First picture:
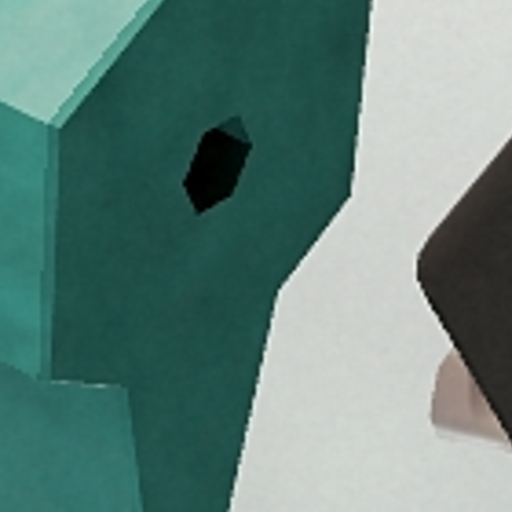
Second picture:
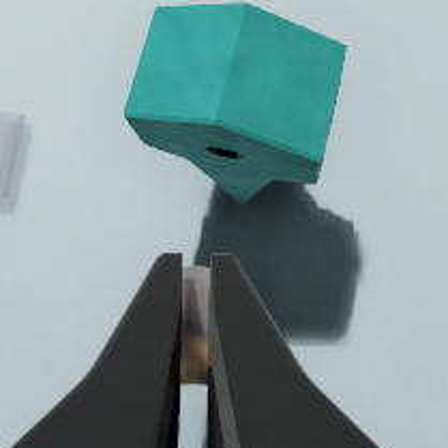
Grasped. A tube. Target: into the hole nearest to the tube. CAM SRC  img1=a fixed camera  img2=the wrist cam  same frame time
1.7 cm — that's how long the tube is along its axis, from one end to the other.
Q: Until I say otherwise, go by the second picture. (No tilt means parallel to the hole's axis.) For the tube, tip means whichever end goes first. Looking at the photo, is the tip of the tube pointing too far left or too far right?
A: It's pointing too far left.
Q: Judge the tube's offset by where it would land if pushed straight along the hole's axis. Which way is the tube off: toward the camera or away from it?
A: Away from the camera, 7 mm.
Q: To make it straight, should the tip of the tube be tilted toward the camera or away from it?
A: The tip should be tilted 9° toward the camera.
